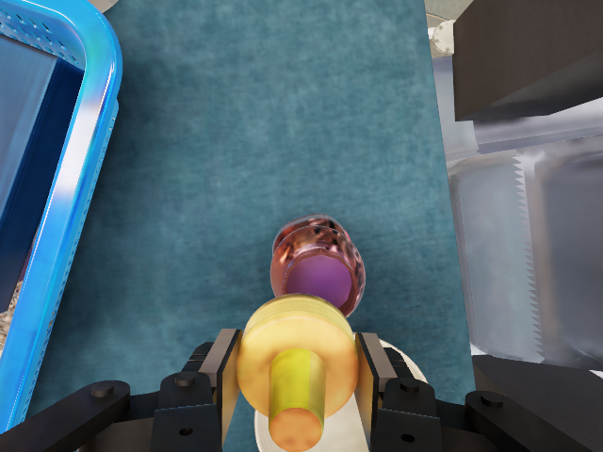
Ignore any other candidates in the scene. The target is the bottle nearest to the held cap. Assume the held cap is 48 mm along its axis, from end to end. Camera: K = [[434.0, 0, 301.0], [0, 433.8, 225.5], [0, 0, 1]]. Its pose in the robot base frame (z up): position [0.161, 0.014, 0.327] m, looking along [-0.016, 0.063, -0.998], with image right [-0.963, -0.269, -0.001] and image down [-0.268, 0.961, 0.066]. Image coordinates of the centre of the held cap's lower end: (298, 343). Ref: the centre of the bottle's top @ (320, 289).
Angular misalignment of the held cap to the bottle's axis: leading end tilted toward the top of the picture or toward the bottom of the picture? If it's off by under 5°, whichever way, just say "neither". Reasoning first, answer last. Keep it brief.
Leading end at (298, 343)
30 mm back along its center line: (297, 391)
If it were straight, that would be at (297, 377)
The difference has a component of 14.2 px toward the bottom of the picture
At about 3.24 px/mm, that's 14.2 / 3.24 = 4.4 mm
Its back end leans asin(4.4 / 30) = 8° that way, so its leading end points toward the top of the picture
=> Up
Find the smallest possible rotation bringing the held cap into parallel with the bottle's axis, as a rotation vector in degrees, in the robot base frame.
[8, 2, 0]
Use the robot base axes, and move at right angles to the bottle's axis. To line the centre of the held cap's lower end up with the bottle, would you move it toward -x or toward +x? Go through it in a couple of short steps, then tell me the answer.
Move to the right ≈ 9.7 mm, along [-0.96, -0.27, 0.00]
Move toward the bottom of the picture ≈ -11.7 mm, along [-0.27, 0.96, 0.00]
x: 9.7 × -0.96 + -11.7 × -0.27 = -6.2 mm
=> -x
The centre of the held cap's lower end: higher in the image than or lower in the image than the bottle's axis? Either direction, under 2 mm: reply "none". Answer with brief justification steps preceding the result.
Leading end at (298, 343), bottle at (320, 289)
Gap along the axis ≈ 39.7 mm
Pushed straight on, it lands at (299, 314)
Its miss has a component of 25.1 px toward the bottom of the picture
Scale that way ≈ 2.15 px/mm
Offset = 25.1 / 2.15 = 11.7 mm
=> Lower
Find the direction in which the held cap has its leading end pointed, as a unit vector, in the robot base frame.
[0.04, -0.14, -0.99]
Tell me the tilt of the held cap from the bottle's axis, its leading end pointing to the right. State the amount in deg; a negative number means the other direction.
0
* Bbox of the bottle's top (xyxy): [282, 252, 358, 326]
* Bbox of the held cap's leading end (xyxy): [243, 292, 353, 393]
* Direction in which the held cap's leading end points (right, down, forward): [0.01, -0.21, 0.98]
